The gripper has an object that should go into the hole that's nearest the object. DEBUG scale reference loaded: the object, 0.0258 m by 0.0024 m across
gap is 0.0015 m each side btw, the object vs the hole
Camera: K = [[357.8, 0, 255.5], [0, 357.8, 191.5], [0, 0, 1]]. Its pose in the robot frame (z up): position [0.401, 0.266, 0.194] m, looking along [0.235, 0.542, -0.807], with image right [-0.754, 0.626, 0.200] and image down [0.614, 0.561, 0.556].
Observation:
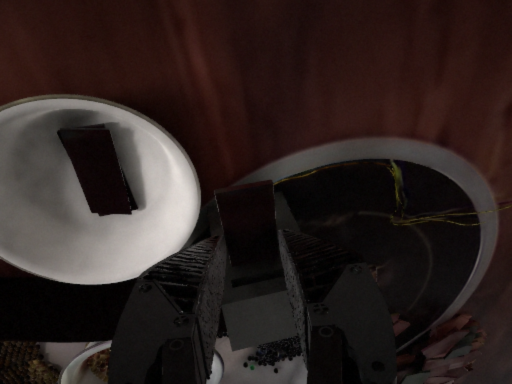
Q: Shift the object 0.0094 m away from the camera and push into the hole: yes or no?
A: No. That move goes the wrong way. Tilt the object's back end 9° away from the camera, pivoting on its leading end. Turn it 3° counterclockwise, as seen from its back end. Move the object 0.0094 m towards the camera. Then push it straight in.

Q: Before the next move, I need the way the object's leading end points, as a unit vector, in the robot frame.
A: [0.54, 0.83, -0.15]

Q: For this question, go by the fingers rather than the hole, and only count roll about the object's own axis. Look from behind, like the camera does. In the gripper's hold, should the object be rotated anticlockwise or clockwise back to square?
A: It should be rotated clockwise by 7 degrees.

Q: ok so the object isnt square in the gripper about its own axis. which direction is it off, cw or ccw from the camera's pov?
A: ccw

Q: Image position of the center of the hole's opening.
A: (258, 277)

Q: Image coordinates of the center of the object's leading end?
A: (255, 261)

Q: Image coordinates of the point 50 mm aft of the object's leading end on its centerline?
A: (245, 195)

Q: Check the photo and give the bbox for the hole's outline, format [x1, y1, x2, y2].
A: [230, 268, 287, 287]

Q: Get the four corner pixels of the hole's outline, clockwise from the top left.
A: (230, 280), (284, 268), (287, 275), (232, 287)

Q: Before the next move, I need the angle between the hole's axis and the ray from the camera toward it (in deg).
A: 41°

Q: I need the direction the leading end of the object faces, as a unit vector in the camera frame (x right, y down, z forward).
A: [0.08, 0.71, 0.70]

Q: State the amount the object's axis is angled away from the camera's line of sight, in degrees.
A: 35°

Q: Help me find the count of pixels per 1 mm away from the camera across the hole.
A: 1.5

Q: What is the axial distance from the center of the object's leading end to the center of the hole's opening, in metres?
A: 0.0027 m

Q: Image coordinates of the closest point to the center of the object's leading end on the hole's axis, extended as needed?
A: (258, 274)

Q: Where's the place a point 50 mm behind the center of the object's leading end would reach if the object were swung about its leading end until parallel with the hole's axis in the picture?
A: (244, 184)

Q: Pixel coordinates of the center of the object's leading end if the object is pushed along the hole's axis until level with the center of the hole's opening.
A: (255, 264)

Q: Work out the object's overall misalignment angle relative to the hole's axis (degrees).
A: 9°
